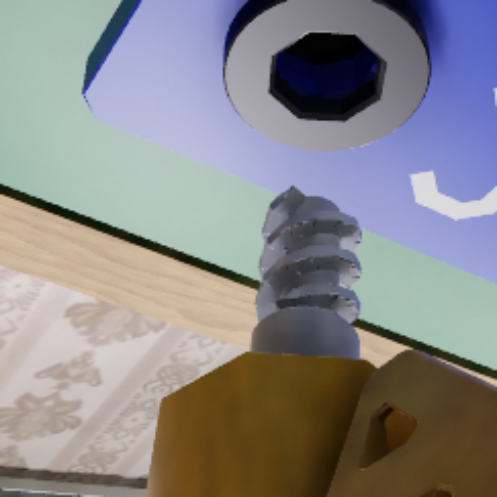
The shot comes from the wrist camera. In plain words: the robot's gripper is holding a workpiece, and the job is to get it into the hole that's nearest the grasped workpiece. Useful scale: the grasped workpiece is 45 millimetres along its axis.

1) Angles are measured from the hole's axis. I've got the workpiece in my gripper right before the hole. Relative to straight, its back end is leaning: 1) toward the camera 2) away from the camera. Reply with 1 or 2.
1
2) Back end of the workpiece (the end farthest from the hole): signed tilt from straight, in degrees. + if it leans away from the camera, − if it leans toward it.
-4°
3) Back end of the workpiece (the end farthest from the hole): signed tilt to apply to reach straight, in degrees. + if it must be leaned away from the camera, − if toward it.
4°
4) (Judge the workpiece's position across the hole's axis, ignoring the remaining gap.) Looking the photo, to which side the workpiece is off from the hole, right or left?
Left
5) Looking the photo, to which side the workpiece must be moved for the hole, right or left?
Right
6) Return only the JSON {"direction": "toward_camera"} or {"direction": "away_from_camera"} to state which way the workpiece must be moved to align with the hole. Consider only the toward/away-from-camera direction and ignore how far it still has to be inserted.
{"direction": "toward_camera"}
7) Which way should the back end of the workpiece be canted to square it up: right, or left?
It should be canted right.
